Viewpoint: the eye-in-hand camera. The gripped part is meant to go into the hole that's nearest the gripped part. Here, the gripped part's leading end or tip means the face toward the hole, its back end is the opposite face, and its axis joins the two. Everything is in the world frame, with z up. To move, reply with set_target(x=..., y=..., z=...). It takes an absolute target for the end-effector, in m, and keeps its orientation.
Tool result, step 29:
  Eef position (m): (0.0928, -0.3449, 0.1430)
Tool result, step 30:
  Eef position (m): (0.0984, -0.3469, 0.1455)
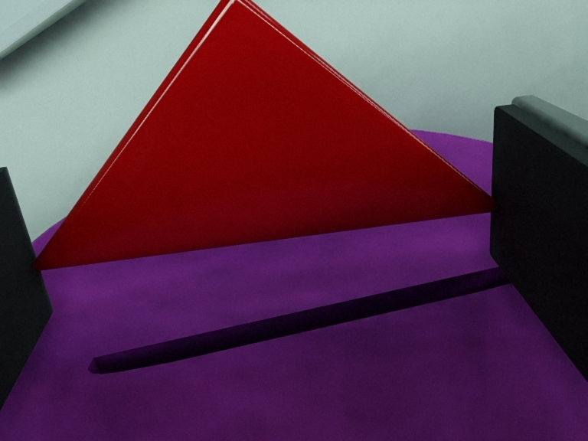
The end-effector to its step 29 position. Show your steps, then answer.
Now at (0.0984, -0.3469, 0.1455)
Move by (-0.0056, 0.0020, -0.0025)
x: 0.0984 - 0.0056 = 0.0928
y: -0.3469 + 0.0020 = -0.3449
z: 0.1455 - 0.0025 = 0.1430
Answer: set_target(x=0.0928, y=-0.3449, z=0.1430)
